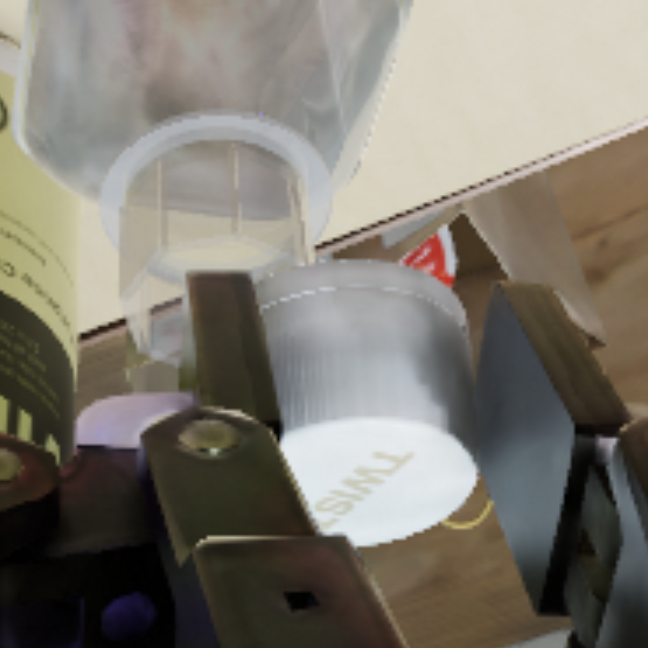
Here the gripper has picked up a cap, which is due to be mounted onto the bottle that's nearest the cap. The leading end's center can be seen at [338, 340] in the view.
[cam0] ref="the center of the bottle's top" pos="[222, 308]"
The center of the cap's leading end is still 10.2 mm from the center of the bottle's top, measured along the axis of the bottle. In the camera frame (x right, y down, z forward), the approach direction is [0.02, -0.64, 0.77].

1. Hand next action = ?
Swing the cap's back end 7° toward the camera, pivoting on its leading end. Move the cap 14.3 mm left and 2.7 mm away from the camera. Then slide it straight on.
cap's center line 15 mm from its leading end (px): [349, 441]
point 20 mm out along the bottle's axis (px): [228, 424]
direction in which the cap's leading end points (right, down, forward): [0.00, -0.73, 0.68]
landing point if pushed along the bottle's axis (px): [330, 283]
